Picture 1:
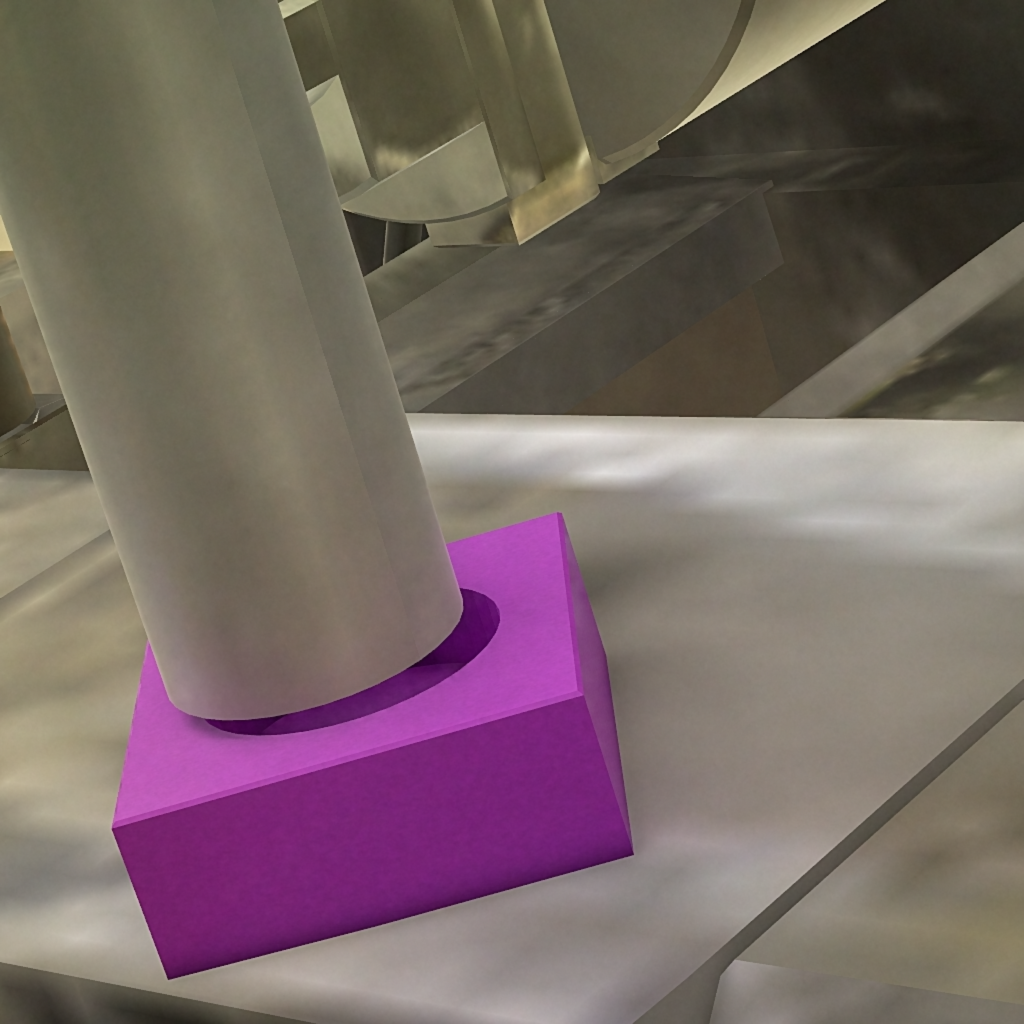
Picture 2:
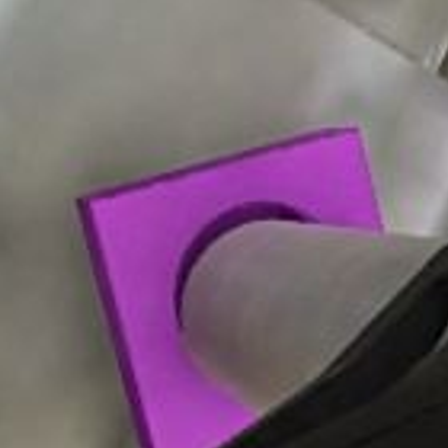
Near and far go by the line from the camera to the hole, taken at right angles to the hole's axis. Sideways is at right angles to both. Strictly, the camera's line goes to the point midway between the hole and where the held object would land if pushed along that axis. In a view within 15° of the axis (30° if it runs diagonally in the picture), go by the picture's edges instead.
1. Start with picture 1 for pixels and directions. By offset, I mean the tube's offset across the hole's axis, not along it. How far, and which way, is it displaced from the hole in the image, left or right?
4 mm left

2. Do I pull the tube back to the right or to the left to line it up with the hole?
right

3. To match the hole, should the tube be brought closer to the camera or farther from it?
Closer

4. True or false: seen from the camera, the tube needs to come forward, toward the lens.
True
